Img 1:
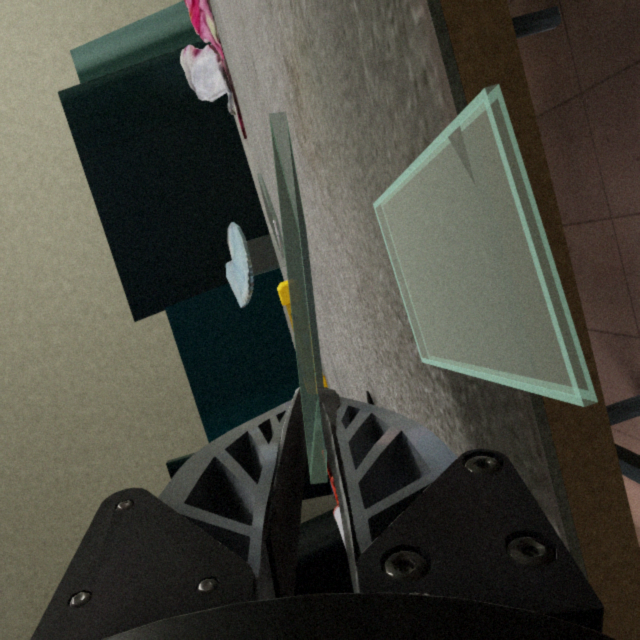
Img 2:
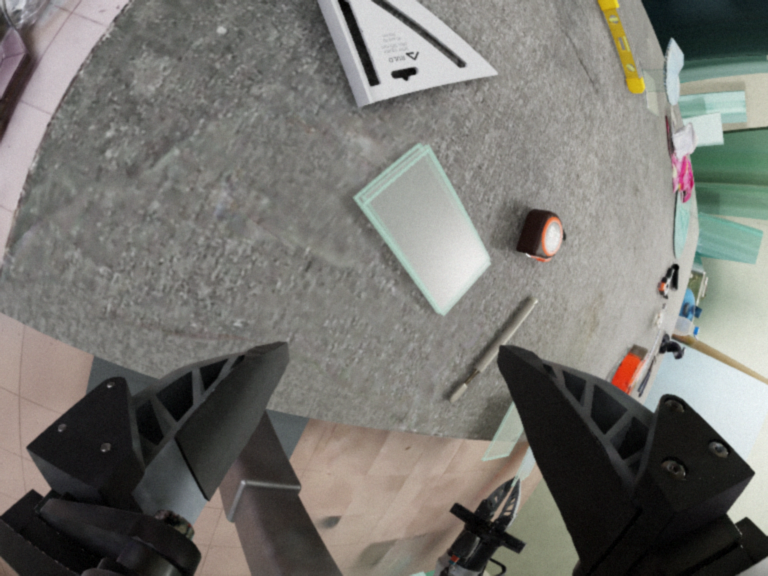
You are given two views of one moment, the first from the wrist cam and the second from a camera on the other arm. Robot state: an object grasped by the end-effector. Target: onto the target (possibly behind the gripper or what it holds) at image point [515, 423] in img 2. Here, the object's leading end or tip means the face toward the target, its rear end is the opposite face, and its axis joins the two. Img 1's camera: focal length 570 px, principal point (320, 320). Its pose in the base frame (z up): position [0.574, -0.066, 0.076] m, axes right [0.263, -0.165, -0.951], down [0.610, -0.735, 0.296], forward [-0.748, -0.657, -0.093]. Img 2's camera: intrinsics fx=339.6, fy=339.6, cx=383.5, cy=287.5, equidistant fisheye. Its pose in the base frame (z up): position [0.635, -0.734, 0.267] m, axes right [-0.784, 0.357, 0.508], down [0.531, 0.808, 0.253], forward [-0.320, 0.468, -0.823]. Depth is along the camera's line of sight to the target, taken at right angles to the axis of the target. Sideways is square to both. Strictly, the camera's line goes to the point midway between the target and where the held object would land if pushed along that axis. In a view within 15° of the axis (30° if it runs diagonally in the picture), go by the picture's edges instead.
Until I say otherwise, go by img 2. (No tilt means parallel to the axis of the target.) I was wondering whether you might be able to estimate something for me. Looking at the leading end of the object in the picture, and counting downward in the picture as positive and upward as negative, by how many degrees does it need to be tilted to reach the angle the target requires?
-8.7°
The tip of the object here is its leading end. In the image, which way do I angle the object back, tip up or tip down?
Tip up
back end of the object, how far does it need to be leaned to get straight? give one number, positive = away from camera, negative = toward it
-8.7°
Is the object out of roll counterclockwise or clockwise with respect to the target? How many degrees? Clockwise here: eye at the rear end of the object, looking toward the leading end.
Counterclockwise, 1.9 deg
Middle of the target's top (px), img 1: (442, 271)
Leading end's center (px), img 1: (312, 309)
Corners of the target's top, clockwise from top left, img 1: (487, 81), (584, 408), (421, 362), (372, 203)
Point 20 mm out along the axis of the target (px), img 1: (394, 286)
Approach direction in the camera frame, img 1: [0.95, -0.30, 0.09]
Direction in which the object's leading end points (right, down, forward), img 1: [0.99, -0.11, 0.00]
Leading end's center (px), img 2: (536, 441)
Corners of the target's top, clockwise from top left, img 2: (523, 383), (545, 386), (508, 456), (482, 461)
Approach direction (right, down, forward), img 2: [-0.51, -0.25, 0.82]
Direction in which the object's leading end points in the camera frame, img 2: [-0.68, -0.21, 0.70]
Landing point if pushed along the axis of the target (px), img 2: (514, 426)
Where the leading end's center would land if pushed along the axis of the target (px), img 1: (447, 267)
